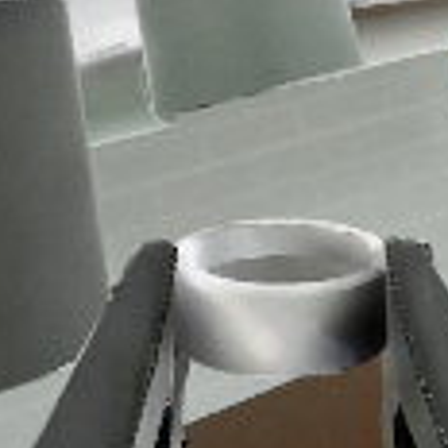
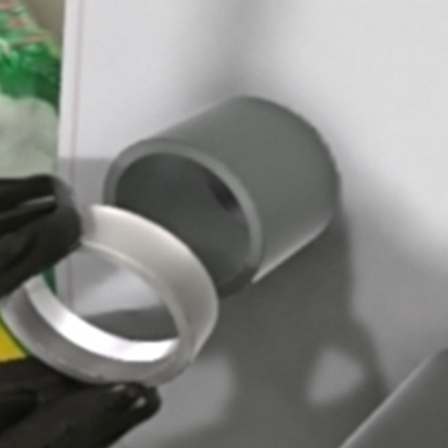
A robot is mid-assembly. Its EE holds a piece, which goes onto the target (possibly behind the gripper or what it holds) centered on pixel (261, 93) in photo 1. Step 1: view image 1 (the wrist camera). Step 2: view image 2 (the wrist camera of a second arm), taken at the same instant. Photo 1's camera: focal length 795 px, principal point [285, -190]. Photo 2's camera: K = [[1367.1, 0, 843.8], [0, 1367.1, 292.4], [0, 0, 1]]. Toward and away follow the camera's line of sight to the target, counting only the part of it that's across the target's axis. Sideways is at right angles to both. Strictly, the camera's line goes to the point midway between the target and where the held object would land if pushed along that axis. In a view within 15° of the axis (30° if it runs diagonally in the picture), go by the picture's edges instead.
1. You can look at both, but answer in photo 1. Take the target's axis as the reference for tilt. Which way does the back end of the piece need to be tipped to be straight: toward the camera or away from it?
The back end needs to be tipped toward the camera.

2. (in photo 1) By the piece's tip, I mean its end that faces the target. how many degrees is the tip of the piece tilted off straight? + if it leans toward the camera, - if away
+7°

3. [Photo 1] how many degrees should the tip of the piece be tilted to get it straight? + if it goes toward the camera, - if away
-7°

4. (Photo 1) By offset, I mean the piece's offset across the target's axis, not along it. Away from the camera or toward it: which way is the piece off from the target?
away

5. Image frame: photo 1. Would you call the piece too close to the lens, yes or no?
No

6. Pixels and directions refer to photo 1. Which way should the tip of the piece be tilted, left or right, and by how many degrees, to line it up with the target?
Left, 13 degrees

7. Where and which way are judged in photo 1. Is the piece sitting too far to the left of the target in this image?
Yes
